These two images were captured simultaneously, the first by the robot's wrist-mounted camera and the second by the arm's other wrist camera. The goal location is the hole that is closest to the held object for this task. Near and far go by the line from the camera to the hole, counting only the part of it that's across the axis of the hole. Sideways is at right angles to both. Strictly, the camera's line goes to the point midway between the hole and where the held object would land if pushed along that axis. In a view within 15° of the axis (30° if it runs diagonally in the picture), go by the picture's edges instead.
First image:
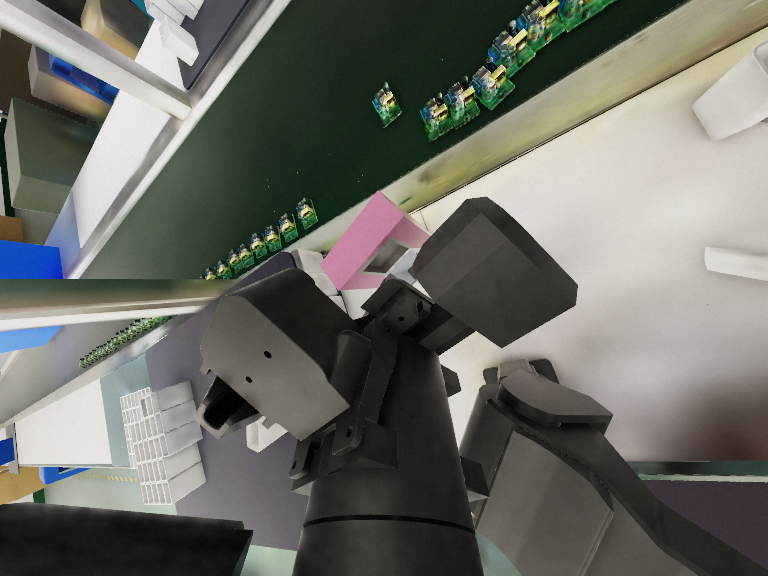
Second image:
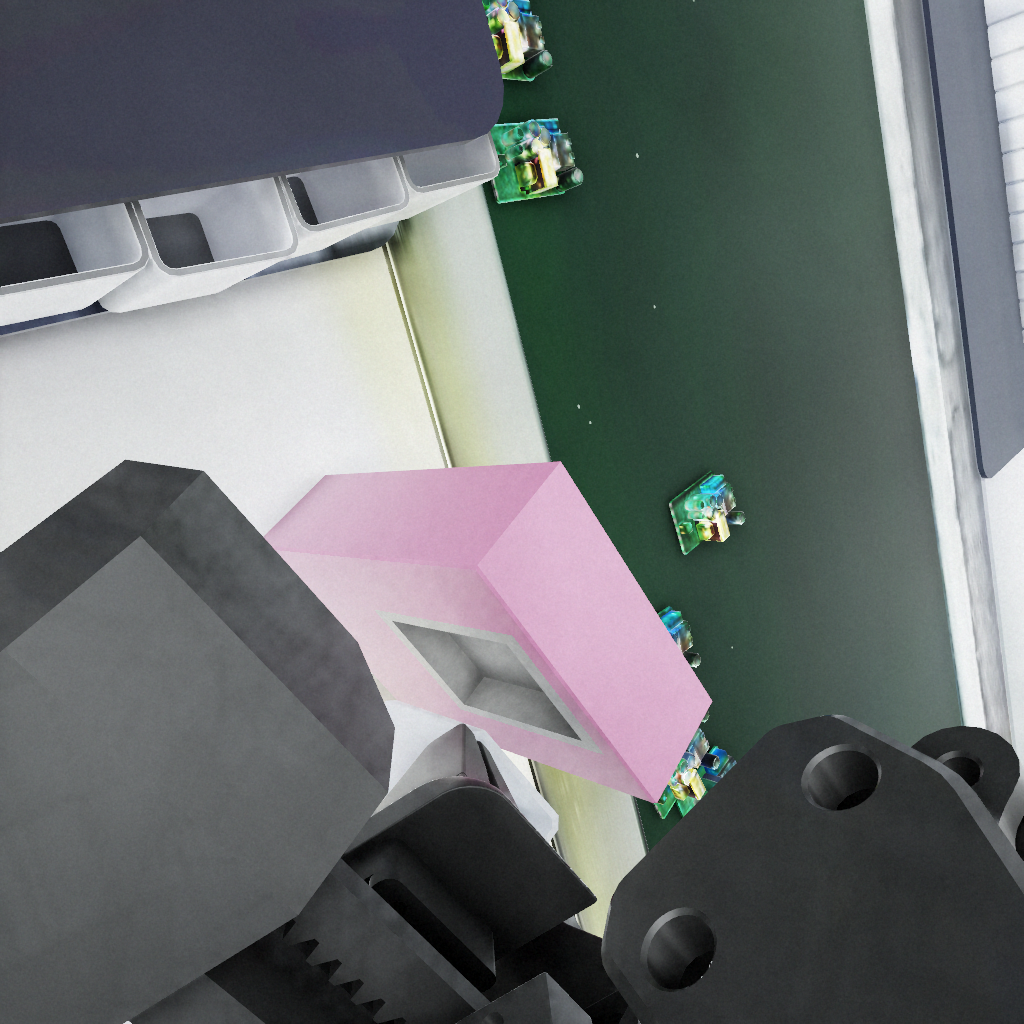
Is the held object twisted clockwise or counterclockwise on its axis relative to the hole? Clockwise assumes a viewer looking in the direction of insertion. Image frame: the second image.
counterclockwise
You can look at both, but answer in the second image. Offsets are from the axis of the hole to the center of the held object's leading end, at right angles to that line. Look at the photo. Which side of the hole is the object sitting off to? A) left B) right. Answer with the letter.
B
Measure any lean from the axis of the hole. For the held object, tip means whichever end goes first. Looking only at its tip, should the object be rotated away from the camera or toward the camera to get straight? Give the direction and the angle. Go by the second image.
Away from the camera, 2°
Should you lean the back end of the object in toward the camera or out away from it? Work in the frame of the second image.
toward
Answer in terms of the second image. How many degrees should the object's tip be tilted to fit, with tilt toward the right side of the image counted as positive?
-4°
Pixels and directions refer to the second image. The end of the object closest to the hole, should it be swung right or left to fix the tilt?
It should be swung left.
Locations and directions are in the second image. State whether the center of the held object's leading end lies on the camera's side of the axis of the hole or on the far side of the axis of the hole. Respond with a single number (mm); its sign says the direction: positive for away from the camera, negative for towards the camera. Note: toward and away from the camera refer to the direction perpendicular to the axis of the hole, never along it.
10.6
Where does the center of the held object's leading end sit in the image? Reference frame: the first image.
[408, 259]
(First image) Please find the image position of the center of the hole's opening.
[387, 259]
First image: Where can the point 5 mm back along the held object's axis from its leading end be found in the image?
[411, 263]
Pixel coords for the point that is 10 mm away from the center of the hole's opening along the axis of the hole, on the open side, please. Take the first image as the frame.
[394, 266]
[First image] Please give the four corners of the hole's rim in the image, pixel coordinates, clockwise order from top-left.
[389, 240], [409, 248], [385, 273], [362, 271]
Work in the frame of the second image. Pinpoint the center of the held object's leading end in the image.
[472, 753]
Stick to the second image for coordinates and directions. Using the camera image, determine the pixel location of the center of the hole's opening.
[482, 678]
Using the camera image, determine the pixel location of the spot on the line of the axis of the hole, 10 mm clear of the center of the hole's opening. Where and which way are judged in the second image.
[460, 708]
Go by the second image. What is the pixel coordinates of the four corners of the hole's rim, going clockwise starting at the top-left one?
[391, 620], [506, 643], [582, 741], [464, 704]
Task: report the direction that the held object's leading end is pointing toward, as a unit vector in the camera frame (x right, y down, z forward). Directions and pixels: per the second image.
[0.61, -0.65, 0.45]
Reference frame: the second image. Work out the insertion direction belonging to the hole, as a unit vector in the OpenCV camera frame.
[0.55, -0.68, 0.48]
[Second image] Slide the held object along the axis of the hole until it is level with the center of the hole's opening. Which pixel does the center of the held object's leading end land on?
[503, 708]
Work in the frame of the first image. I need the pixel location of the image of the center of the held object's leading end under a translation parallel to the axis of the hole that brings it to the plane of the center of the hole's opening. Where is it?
[398, 249]
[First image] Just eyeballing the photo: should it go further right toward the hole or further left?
It should go further left.
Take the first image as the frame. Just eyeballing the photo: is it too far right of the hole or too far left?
It's too far right.
